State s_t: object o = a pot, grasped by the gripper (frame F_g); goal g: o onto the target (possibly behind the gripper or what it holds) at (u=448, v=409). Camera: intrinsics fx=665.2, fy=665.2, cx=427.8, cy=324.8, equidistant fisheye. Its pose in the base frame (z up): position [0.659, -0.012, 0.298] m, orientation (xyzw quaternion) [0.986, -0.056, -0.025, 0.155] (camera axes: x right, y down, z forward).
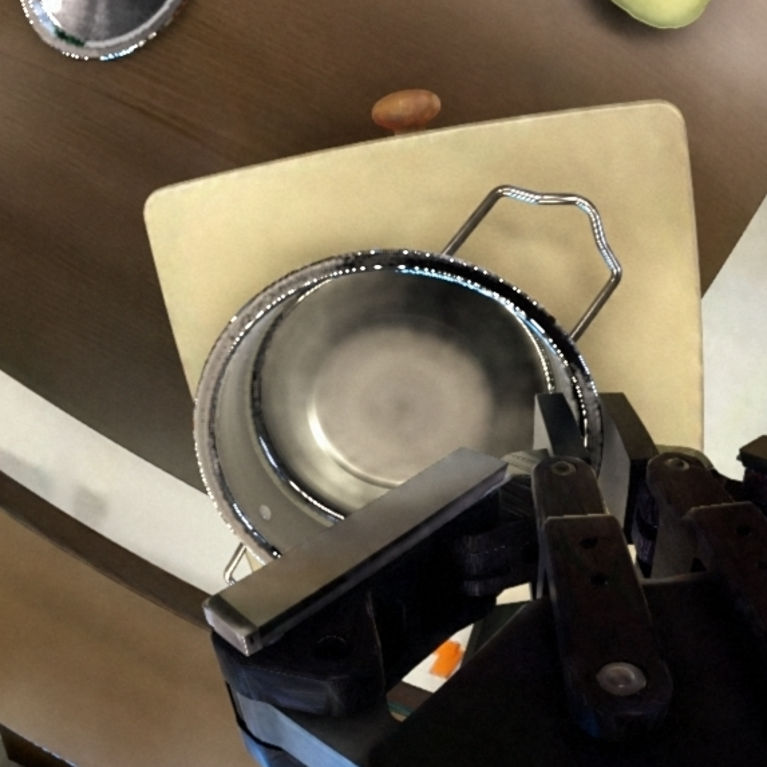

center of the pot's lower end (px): [402, 406]
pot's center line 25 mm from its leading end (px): [395, 449]
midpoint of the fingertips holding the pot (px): [578, 429]
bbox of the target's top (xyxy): [134, 100, 701, 625]
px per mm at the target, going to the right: 3.6
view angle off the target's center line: 25 degrees
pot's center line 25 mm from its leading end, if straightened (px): [395, 449]
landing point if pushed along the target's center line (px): [402, 402]
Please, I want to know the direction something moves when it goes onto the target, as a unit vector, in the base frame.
[0.00, 0.00, -1.00]
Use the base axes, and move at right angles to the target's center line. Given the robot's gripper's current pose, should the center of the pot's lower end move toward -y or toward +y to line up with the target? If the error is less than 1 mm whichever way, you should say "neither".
-y
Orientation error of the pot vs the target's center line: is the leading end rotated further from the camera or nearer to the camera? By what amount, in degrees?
0 degrees
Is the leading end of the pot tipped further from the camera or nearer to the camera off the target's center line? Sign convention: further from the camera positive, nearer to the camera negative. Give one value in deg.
0
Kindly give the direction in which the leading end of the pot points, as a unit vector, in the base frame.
[0.00, 0.00, -1.00]
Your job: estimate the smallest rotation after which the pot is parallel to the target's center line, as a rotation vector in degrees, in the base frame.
[0, 0, 0]
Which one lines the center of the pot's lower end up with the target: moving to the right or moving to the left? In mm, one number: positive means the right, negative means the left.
12.8
